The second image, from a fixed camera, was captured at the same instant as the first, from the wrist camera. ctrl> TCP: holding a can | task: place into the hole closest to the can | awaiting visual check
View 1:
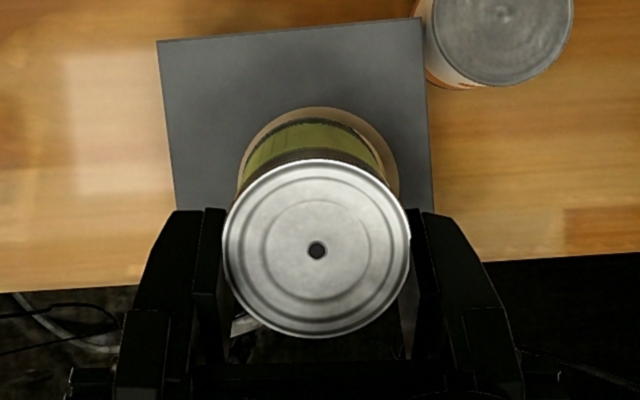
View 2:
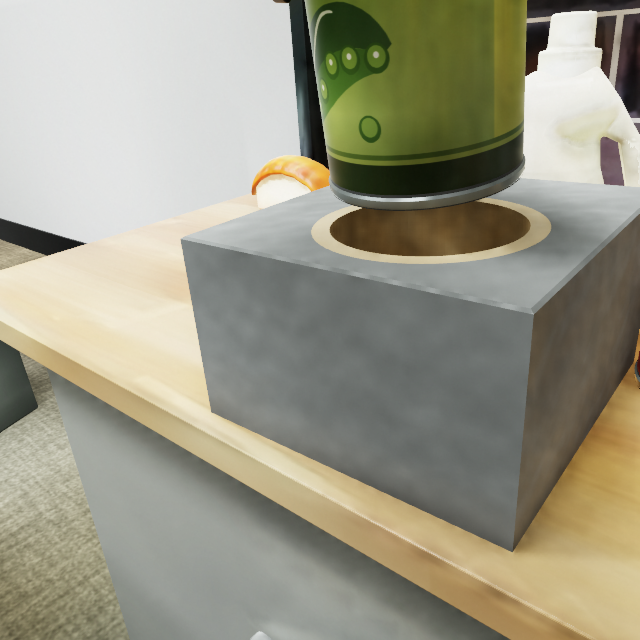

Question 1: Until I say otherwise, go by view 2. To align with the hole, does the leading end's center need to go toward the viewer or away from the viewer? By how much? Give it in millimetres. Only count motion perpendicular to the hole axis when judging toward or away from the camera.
Toward, 3 mm

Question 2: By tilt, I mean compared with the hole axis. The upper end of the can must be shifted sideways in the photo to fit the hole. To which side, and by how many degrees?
Right, 3.5°

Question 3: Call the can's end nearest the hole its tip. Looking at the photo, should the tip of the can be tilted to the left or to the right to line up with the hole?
To the left.

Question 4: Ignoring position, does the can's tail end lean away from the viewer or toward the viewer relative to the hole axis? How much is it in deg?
Toward, 6.5°
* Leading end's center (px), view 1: (311, 185)
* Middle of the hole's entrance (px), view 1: (318, 188)
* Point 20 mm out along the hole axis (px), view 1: (319, 196)
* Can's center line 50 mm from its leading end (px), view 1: (315, 236)
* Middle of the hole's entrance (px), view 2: (427, 223)
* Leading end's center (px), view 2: (424, 174)
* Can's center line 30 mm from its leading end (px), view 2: (415, 30)
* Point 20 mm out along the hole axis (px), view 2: (427, 133)
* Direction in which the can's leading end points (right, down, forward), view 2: [0.15, 0.85, 0.51]
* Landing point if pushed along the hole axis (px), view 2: (424, 219)
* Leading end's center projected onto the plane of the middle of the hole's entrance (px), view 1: (311, 181)
